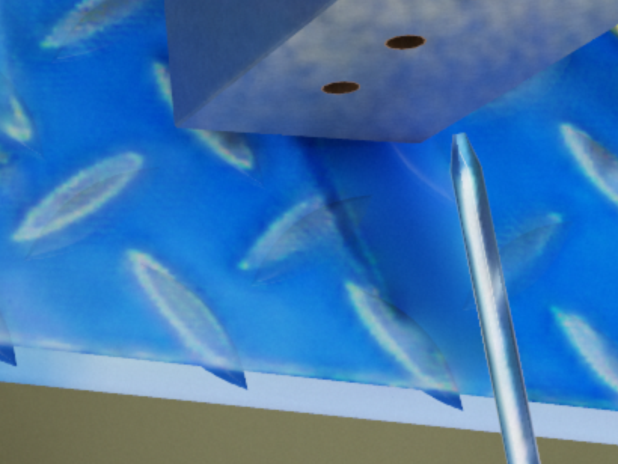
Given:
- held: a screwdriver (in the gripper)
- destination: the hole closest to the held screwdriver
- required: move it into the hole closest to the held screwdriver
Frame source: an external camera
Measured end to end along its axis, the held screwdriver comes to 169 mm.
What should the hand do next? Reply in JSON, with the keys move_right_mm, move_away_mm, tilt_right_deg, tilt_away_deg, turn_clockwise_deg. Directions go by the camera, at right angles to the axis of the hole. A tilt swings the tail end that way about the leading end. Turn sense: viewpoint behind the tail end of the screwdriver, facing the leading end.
{"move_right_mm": -7.4, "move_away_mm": -1.1, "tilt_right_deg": -4, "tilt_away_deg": -11, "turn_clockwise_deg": 0}
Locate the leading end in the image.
(458, 133)
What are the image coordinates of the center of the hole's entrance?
(405, 42)
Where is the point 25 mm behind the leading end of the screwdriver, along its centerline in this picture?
(486, 270)
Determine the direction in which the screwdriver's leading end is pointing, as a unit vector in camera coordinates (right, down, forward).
[-0.20, -0.98, 0.08]
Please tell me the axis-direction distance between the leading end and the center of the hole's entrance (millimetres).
18 mm
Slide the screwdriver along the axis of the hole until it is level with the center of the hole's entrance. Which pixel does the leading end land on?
(445, 39)
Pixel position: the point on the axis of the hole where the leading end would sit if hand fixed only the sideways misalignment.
(417, 137)
